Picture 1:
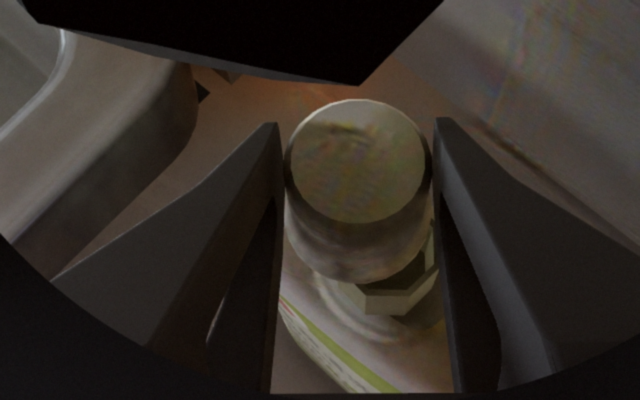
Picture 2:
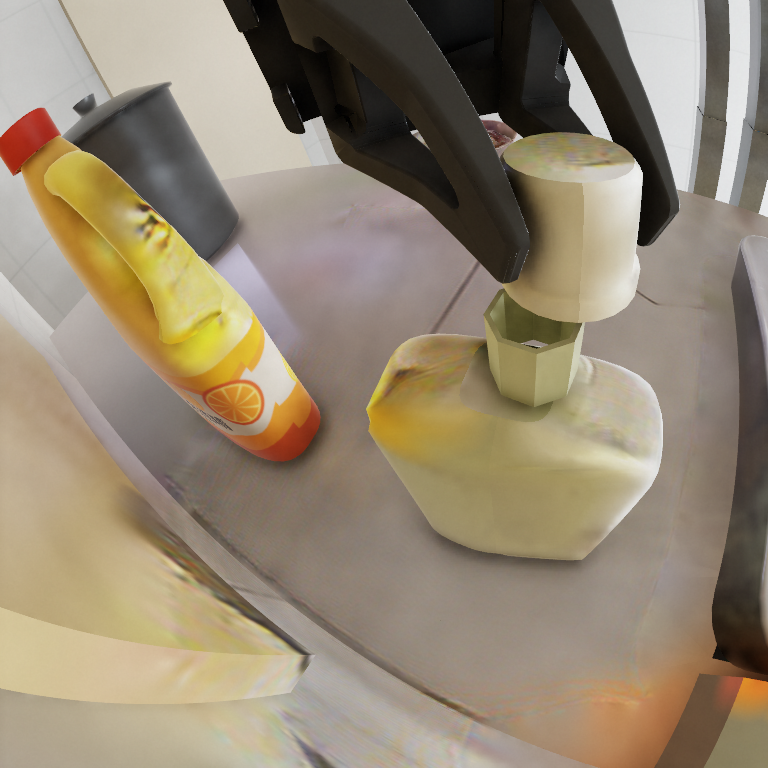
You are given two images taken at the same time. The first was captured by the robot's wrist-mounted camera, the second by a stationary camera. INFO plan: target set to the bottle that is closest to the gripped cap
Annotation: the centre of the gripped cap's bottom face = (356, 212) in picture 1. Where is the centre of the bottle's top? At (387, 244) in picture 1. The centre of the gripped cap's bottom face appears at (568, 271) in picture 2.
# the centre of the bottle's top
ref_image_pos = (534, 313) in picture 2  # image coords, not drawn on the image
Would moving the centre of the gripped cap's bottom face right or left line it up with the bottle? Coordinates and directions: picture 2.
left
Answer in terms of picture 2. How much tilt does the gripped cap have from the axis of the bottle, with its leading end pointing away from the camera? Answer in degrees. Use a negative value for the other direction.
1
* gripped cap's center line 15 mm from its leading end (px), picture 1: (357, 185)
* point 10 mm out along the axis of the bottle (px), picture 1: (389, 231)
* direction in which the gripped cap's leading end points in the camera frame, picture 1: [0.04, 0.36, 0.93]
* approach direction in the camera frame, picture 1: [0.05, 0.34, 0.94]
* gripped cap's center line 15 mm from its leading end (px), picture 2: (570, 209)
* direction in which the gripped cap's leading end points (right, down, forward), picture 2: [0.29, 0.57, 0.77]
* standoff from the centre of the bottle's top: 13 mm
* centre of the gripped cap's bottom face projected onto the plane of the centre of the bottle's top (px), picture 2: (565, 314)
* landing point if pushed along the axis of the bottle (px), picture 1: (356, 231)
